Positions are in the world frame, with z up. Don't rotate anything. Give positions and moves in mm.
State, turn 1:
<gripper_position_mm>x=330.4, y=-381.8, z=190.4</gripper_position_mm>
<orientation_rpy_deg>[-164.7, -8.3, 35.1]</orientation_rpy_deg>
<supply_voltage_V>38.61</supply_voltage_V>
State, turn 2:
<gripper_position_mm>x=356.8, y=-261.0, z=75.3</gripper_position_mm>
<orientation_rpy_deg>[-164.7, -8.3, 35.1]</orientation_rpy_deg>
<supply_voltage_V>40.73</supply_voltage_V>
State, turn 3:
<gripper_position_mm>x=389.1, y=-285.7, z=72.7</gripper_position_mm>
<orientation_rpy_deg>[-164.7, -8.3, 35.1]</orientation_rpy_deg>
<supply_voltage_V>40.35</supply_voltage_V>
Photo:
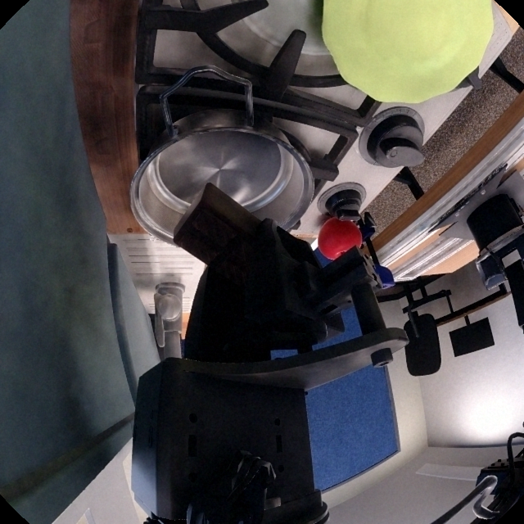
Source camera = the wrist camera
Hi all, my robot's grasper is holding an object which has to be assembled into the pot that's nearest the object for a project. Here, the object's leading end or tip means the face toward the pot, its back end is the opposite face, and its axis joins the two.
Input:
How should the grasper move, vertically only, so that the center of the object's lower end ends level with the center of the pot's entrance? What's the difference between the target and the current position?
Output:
x=0.0, y=0.0, z=-26.9
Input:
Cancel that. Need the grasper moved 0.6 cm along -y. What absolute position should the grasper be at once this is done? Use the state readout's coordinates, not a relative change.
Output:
x=389.1, y=-291.7, z=72.7
